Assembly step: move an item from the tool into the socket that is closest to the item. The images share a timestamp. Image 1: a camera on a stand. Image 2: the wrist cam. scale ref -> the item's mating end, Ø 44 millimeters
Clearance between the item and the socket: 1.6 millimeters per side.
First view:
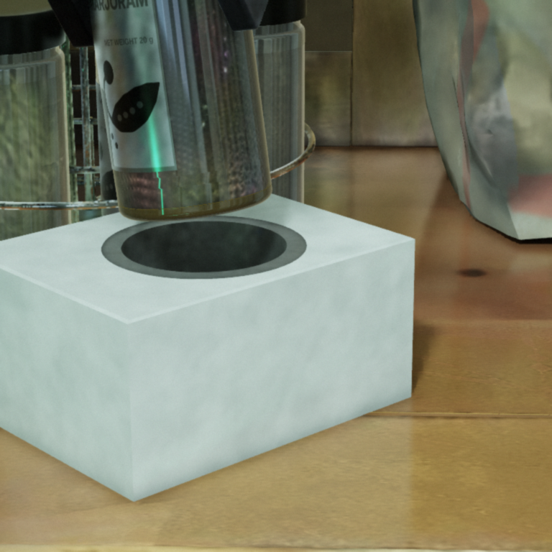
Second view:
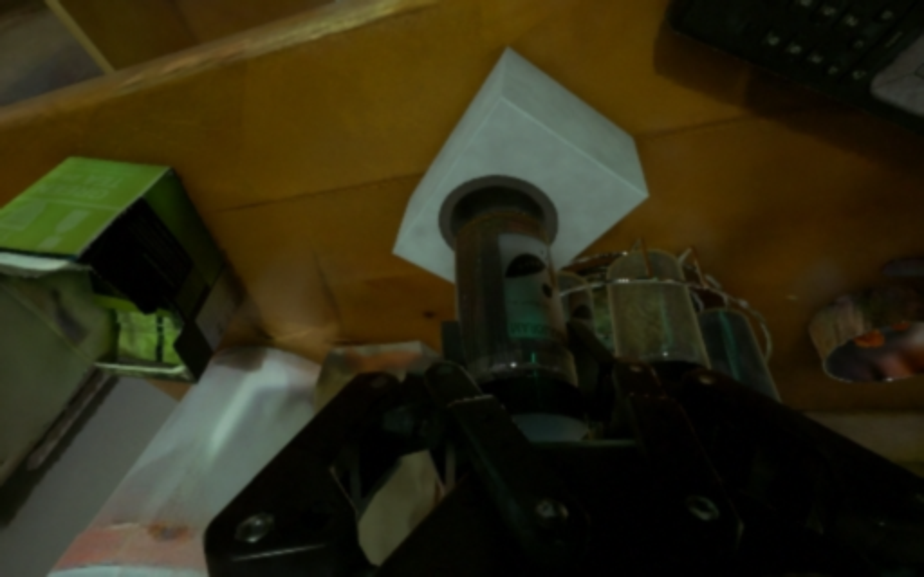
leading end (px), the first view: [196, 206]
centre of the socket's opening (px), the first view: [204, 245]
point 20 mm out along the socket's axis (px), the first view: [202, 177]
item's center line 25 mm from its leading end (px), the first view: [184, 119]
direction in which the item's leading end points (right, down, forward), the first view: [0.12, 0.97, 0.21]
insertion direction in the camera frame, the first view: [0.00, 0.95, 0.33]
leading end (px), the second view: [500, 243]
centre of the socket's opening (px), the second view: [497, 226]
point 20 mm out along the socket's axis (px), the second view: [494, 255]
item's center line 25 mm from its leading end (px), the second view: [505, 285]
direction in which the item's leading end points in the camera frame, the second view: [-0.03, -0.80, 0.60]
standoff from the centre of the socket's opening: 11.4 mm
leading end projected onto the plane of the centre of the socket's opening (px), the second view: [501, 227]
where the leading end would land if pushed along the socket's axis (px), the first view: [197, 244]
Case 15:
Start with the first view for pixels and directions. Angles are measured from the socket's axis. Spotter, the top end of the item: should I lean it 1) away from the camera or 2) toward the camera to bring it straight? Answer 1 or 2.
2
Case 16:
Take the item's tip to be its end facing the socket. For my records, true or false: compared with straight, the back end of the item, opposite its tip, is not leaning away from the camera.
False
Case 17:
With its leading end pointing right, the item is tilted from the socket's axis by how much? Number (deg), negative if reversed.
6.5
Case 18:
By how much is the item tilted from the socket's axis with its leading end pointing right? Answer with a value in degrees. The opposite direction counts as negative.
6.5
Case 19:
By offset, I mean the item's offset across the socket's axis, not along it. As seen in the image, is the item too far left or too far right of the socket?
Too far left
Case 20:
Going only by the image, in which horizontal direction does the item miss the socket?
Leftward
